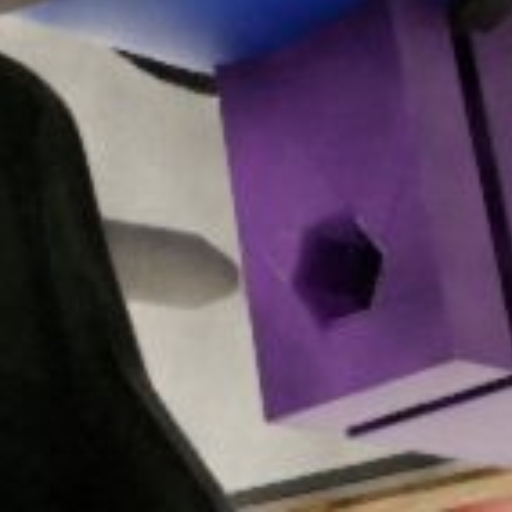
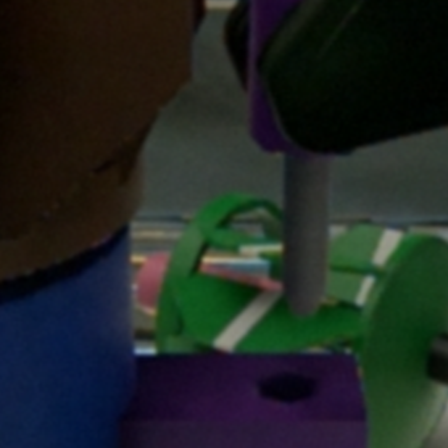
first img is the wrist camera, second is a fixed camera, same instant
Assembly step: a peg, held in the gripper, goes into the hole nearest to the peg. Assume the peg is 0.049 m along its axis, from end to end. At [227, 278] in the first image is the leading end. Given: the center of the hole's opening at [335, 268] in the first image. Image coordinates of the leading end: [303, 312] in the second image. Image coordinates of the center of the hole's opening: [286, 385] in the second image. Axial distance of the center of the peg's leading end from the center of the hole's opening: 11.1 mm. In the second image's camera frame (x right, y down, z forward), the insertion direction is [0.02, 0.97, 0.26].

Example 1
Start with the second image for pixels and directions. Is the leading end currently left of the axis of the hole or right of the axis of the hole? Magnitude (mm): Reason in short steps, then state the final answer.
Leading end at [303, 312], hole at [286, 385]
Gap along the axis ≈ 11.1 mm
Pushed straight in, it lands at [303, 390]
Its miss has a component of 17.1 px right
Scale that way ≈ 7.63 px/mm
Offset = 17.1 / 7.63 = 2.2 mm
Answer: right, 2.2 mm

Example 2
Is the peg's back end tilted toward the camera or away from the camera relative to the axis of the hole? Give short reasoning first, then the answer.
If it were straight, the peg would be seen about 66° from end-on
It's seen about 63° from end-on
Its back end leans 66 - 63 = 3° toward the camera, so its leading end points away from the camera
Answer: toward

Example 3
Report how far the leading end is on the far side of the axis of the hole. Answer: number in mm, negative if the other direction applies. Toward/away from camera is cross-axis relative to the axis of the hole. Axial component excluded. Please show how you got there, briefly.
The second image: leading end at [303, 312], hole at [286, 385]
The first image: leading end at [227, 278], hole at [335, 268]
Let g be the gap along the axis, d the offset away from the second image's camera, and s the offset to the right in the second image
s ≈ 2.2 mm
In the second image it looks 9.2 mm out along the axis: 0.89 g + 0.45 d = 9.2
In the first image it looks 7.8 mm out along the axis: 0.67 g - 0.67 d - 0.32 s = 7.8
Solving: g = 11.1 mm, d = -1.6 mm
Answer: -1.6

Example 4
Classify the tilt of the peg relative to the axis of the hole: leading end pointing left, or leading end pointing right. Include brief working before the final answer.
Leading end at [303, 312]
20 mm back along its center line: [307, 168]
If it were straight, that would be at [303, 165]
The difference has a component of 4.5 px right
At about 8.01 px/mm, that's 4.5 / 8.01 = 0.6 mm
Its back end leans asin(0.6 / 20) = 2° that way, so its leading end points left
Answer: left
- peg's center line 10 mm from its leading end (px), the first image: [129, 262]
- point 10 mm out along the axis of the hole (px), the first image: [248, 247]
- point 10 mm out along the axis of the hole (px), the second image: [286, 315]
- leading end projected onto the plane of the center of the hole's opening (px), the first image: [324, 301]
